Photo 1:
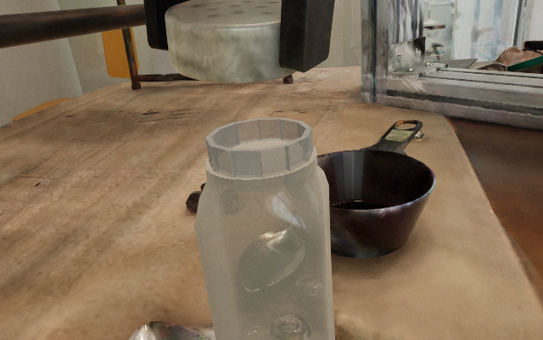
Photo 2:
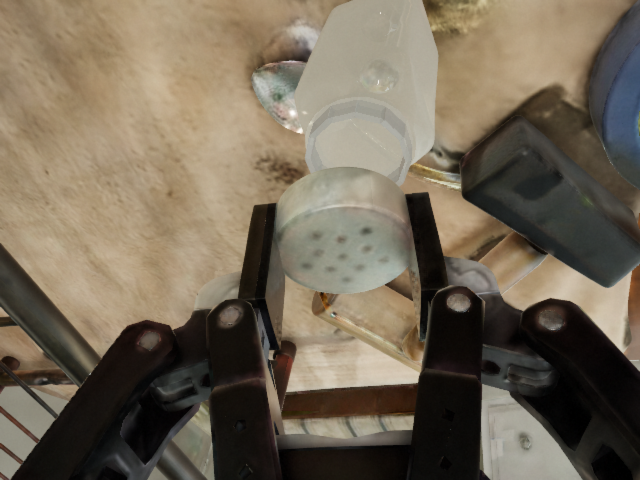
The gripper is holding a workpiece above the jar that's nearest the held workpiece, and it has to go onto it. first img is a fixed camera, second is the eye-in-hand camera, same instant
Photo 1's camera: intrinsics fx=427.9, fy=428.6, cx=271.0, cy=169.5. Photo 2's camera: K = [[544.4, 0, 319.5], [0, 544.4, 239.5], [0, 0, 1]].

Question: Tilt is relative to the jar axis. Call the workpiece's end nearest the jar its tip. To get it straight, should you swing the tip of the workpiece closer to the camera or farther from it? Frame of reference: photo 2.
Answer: farther

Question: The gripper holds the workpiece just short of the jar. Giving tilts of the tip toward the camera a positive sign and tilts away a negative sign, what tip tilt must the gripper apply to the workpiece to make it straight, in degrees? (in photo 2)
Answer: -3.7°

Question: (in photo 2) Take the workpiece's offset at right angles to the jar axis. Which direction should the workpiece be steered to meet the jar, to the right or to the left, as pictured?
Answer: It should be steered to the right.

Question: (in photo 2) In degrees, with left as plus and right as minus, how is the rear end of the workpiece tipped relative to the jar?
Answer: -9.9°

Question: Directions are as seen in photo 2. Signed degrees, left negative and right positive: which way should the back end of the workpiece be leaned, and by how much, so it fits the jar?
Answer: -9.9°

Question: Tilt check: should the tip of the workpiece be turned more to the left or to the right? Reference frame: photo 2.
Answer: right

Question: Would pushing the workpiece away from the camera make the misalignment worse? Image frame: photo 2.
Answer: Yes

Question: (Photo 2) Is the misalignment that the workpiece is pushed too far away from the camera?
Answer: Yes
